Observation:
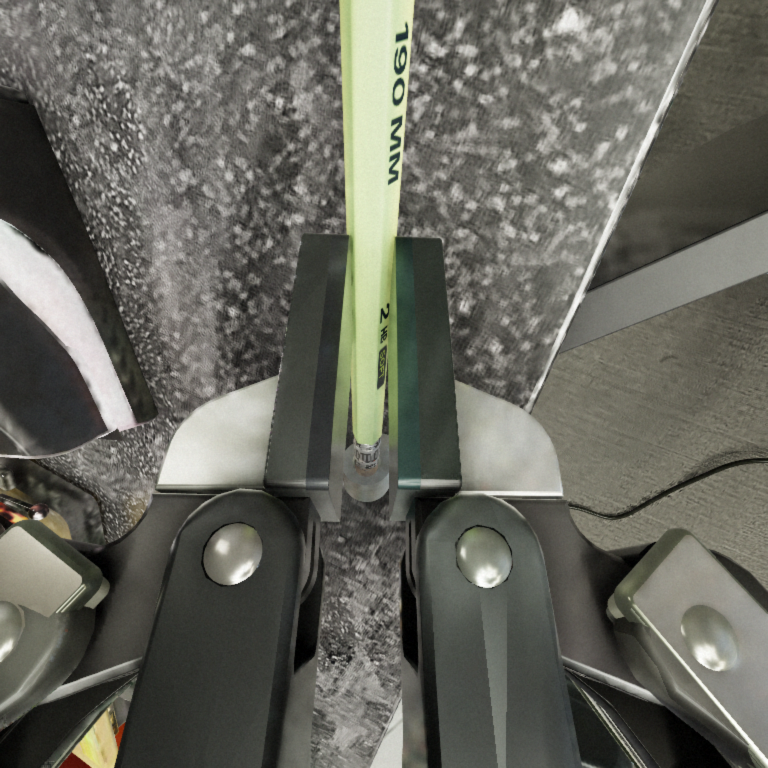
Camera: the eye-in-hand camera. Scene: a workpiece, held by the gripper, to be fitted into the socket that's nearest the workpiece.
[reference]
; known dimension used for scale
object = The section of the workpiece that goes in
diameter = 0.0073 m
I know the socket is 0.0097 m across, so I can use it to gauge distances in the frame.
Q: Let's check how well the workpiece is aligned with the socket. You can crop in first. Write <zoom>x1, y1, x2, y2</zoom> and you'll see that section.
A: <zoom>280, 400, 440, 560</zoom>
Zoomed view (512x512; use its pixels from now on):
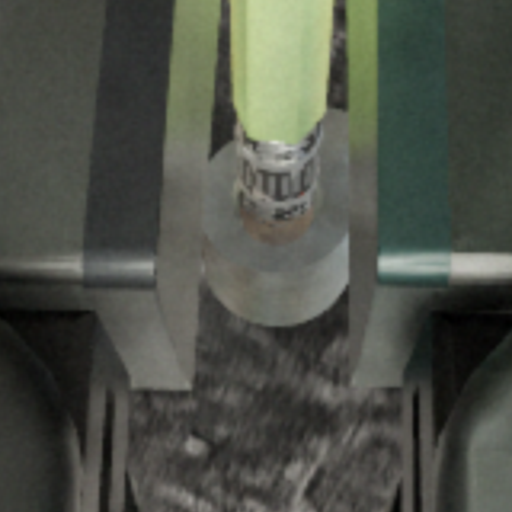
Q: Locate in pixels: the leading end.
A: (276,214)
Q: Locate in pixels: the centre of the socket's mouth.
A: (276,197)
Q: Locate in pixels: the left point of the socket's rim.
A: (231,199)
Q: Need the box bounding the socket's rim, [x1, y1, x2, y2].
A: [231, 157, 321, 239]
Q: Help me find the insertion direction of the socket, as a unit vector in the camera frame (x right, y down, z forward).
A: [-0.02, 0.60, 0.80]
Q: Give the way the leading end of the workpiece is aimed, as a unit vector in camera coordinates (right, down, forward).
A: [-0.04, 0.62, 0.78]
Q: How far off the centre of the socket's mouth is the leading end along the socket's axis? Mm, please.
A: 16 mm
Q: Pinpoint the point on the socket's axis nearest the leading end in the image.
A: (274,125)
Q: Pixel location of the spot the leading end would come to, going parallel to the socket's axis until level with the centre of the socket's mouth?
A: (278,281)
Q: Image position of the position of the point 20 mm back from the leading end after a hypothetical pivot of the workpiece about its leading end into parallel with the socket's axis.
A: (273,106)
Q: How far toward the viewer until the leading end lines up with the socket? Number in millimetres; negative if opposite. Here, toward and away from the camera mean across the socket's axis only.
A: -9
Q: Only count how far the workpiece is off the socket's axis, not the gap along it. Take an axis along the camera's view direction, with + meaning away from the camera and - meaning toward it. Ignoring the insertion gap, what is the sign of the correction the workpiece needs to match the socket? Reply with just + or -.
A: +
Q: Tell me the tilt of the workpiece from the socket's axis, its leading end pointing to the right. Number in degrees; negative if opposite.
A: -1
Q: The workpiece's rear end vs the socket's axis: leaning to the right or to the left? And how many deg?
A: 1 degree right
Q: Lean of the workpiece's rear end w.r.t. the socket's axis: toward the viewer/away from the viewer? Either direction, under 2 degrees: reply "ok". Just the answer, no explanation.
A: ok
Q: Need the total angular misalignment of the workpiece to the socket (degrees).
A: 2
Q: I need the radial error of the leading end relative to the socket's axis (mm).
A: 9
